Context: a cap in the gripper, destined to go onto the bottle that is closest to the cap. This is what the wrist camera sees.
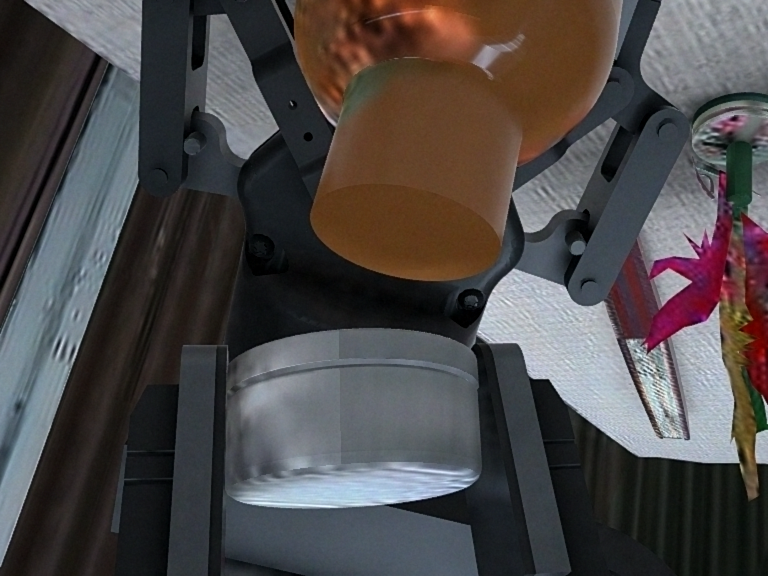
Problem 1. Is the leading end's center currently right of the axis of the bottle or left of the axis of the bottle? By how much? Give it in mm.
Left, 4.1 mm
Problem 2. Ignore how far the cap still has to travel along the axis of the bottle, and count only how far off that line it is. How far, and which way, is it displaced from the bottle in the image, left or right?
4.1 mm left
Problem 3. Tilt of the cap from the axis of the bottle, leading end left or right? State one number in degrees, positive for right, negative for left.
-14.8
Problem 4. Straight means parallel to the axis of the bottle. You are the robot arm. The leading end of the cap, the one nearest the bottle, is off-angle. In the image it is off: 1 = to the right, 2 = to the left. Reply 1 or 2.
2
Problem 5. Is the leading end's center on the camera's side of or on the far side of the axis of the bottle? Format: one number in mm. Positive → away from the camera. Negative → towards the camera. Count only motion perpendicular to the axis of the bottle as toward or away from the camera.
-0.1
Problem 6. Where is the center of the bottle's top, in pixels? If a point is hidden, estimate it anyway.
(404, 237)
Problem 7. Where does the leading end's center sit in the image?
(351, 371)
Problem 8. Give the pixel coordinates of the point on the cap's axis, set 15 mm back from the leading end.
(356, 463)
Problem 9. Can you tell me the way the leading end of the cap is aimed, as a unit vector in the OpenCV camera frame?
[-0.07, -0.92, 0.39]
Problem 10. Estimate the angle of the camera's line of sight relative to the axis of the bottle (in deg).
62.3°
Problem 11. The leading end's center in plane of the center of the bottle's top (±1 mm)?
No
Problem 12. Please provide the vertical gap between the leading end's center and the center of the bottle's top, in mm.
26.1 mm
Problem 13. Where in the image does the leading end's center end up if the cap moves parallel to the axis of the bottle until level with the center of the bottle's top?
(381, 232)
